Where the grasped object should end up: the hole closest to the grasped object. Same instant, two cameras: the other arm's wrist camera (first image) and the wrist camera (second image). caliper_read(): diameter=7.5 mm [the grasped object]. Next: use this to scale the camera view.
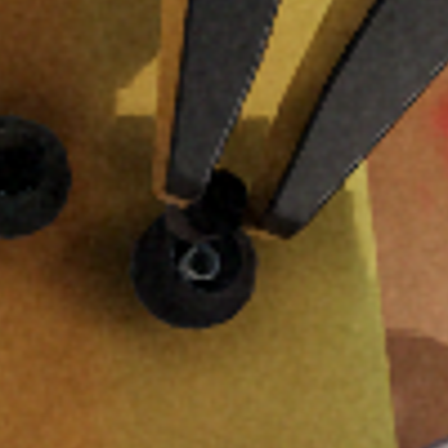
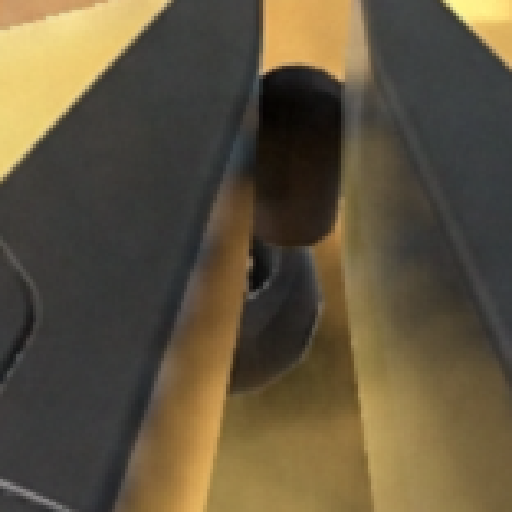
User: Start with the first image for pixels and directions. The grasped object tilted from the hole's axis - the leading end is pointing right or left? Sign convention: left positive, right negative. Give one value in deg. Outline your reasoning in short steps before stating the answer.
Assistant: Leading end at (194, 212)
10 mm back along its center line: (211, 204)
If it were straight, that would be at (217, 190)
The difference has a component of 6.6 px left
At about 8.73 px/mm, that's 6.6 / 8.73 = 0.8 mm
Its back end leans asin(0.8 / 10) = 5° that way, so its leading end points right
So: -5
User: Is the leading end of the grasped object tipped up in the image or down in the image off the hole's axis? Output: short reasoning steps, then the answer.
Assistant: Leading end at (194, 212)
10 mm back along its center line: (211, 204)
If it were straight, that would be at (217, 190)
The difference has a component of 14.2 px down in the image
At about 8.5 px/mm, that's 14.2 / 8.5 = 1.7 mm
Its back end leans asin(1.7 / 10) = 10° that way, so its leading end points up in the image
So: up
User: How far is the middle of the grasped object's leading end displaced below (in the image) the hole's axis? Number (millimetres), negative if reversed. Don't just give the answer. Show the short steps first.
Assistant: Leading end at (194, 212), hole at (206, 257)
Gap along the axis ≈ 9.5 mm
Pushed straight in, it lands at (176, 229)
Its miss has a component of 27.6 px up in the image
Scale that way ≈ 7.19 px/mm
Offset = 27.6 / 7.19 = 3.8 mm
So: -3.8
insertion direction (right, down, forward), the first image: [-0.05, 0.17, 0.98]
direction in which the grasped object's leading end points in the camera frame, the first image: [0.03, 0.00, 1.00]
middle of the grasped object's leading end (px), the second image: (288, 216)
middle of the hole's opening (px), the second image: (223, 253)
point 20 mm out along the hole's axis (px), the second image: (226, 109)
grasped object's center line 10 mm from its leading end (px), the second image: (297, 121)
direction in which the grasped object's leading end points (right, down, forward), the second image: [-0.01, 0.76, 0.65]
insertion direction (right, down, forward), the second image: [0.01, 0.63, 0.78]
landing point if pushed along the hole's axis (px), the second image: (283, 277)
